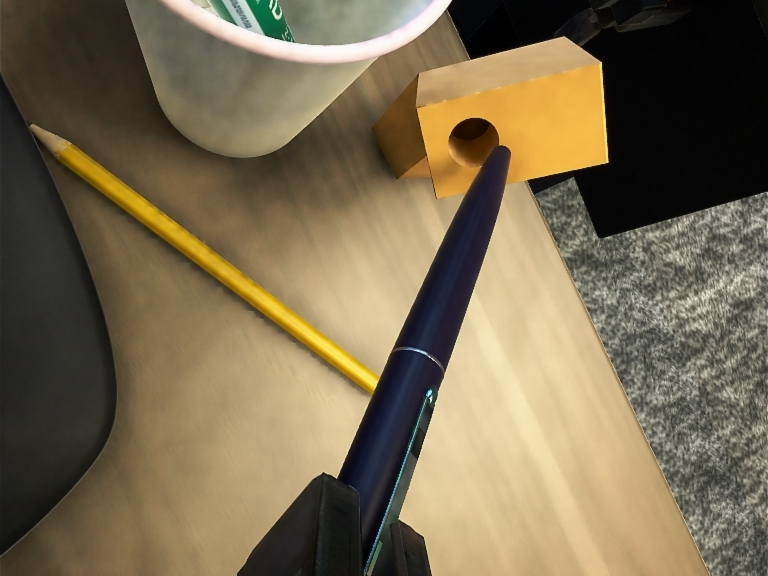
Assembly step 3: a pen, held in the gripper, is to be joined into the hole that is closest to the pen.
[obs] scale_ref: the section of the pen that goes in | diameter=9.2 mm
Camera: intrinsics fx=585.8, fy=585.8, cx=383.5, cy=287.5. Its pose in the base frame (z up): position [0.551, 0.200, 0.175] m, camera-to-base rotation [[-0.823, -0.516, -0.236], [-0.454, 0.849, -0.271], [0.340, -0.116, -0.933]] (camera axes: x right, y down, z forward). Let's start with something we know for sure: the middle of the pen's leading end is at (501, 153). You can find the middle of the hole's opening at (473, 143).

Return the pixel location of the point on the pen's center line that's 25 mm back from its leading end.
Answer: (477, 213)
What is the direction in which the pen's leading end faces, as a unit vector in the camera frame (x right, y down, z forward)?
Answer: [0.35, -0.70, 0.63]
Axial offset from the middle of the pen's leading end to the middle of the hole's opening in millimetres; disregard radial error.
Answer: 7 mm
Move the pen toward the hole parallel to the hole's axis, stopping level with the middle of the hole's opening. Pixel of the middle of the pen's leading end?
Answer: (498, 145)
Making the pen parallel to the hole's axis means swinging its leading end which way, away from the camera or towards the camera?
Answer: Away
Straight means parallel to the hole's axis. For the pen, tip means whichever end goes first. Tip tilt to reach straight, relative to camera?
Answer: 11° away from the camera.
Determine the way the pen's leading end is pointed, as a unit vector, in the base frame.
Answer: [-0.07, -0.92, -0.39]
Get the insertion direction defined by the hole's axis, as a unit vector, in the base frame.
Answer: [0.00, -0.69, -0.72]
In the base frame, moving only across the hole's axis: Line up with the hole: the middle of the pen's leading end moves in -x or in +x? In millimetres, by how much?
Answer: 6 mm +x
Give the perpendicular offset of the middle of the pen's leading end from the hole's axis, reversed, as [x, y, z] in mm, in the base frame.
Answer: [5.9, 2.5, -2.4]
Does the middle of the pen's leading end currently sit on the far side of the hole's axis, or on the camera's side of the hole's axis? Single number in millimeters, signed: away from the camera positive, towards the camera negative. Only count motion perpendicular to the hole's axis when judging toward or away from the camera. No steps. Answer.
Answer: +3
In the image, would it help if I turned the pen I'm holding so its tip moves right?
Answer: No
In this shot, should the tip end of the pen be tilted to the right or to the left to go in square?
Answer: It should be tilted to the left.
